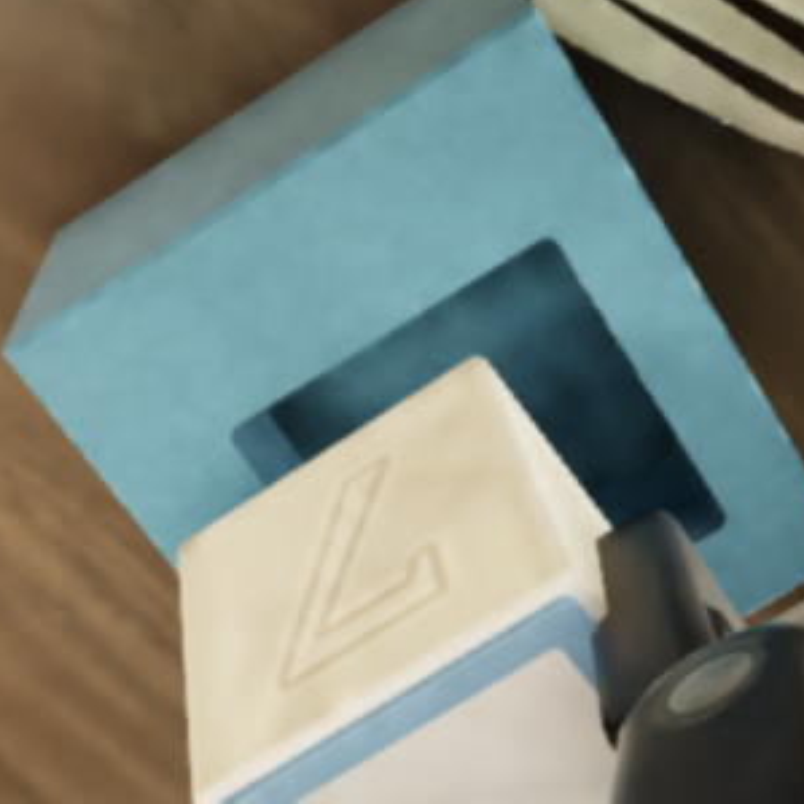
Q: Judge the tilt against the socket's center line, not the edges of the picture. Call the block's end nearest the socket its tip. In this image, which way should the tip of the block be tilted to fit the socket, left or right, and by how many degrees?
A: Right, 3 degrees
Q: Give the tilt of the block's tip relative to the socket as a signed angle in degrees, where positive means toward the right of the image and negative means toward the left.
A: -3°
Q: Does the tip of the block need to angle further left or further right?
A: Further right
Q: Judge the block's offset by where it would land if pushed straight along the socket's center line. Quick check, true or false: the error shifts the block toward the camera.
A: False
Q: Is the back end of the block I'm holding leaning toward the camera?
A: No.
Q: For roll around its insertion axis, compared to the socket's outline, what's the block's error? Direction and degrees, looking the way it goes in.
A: Counterclockwise 2°
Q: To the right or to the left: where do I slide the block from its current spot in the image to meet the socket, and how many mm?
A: To the right, 7.2 mm
